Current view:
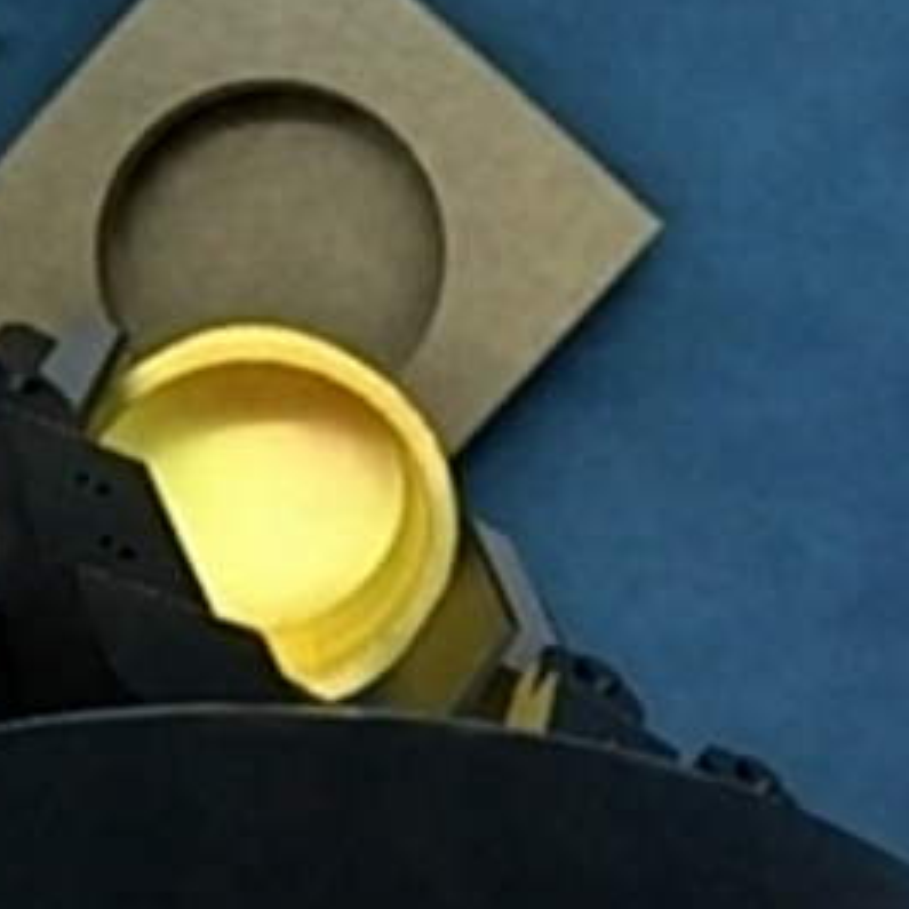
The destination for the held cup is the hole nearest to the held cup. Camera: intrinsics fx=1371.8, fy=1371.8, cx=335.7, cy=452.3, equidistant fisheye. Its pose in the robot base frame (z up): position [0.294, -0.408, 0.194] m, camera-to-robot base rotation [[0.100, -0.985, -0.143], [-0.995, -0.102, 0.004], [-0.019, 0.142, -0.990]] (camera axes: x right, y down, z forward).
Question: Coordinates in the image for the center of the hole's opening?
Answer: [268, 253]
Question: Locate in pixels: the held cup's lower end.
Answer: [254, 483]
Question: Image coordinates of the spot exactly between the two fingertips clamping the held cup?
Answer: [254, 504]
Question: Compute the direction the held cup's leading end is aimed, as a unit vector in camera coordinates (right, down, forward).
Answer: [-0.04, -0.30, 0.95]
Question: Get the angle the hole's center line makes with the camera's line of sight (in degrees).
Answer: 4°
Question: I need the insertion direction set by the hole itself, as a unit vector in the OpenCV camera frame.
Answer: [0.02, -0.14, 0.99]
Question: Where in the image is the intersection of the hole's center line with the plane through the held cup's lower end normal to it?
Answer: [264, 253]
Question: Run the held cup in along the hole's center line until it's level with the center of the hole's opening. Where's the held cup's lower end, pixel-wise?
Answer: [259, 473]
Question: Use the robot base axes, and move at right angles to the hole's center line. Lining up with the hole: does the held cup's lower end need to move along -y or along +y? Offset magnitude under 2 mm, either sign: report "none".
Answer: none
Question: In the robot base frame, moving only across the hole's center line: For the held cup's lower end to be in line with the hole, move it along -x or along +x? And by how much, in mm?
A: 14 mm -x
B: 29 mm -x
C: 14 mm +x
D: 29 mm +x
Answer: D
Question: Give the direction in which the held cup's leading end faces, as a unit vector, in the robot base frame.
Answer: [0.16, 0.08, -0.98]
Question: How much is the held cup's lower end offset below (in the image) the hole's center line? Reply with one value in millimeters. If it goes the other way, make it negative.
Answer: 29
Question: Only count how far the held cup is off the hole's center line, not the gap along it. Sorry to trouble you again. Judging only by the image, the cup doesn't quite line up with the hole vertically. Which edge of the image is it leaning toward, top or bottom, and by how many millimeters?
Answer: Bottom, 29 mm
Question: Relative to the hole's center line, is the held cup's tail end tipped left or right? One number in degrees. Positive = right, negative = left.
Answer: 4
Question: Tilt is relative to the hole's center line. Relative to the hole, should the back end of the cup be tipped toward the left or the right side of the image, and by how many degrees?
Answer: Toward the left side, 4 degrees
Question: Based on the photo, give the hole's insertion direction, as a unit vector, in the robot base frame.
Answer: [0.00, 0.00, -1.00]
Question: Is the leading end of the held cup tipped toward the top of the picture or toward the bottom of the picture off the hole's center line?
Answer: up
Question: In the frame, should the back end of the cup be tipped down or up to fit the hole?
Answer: up
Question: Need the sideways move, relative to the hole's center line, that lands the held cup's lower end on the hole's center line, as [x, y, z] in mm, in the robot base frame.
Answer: [29.2, 1.5, 0.0]
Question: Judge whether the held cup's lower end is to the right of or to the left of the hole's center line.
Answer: left
